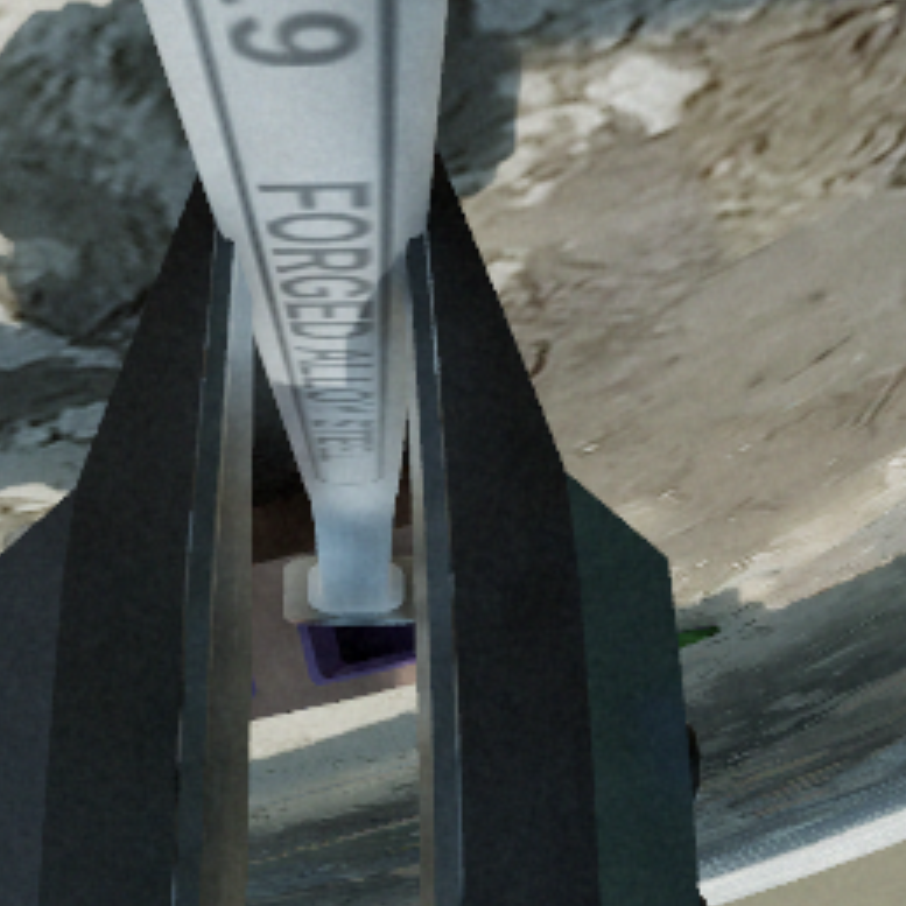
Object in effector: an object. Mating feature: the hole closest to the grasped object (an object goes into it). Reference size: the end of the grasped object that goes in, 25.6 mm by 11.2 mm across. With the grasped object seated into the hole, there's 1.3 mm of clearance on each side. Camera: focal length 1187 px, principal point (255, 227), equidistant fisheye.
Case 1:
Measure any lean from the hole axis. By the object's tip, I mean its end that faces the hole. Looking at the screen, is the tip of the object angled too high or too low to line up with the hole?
Too low

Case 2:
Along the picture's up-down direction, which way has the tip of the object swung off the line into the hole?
Downward

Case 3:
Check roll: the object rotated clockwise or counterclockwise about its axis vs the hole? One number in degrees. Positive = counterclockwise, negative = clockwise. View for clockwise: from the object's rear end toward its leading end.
-13

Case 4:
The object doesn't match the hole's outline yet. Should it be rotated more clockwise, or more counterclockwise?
It should be rotated more counterclockwise.

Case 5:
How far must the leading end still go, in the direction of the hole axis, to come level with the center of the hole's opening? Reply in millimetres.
Unclear from nearly end-on: roughly 5 to 31 mm. A look from the side would settle it.

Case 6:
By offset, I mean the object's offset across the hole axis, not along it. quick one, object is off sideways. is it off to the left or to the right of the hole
to the left

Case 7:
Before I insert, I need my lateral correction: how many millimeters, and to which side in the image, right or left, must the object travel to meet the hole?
1.4 mm, right

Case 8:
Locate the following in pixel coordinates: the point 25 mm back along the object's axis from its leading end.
(355, 585)

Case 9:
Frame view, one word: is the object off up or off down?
up

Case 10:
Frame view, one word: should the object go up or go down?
down

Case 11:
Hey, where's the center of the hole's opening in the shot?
(378, 633)

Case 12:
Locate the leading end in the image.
(357, 597)

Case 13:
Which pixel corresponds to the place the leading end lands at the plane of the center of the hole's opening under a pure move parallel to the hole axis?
(372, 592)

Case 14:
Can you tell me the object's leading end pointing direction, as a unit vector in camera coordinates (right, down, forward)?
[0.09, 0.38, 0.92]

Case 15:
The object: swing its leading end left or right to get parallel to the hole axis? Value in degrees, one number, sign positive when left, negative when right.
-8

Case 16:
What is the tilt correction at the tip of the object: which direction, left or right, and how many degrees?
Right, 8°

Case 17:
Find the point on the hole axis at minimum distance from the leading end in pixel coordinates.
(364, 642)
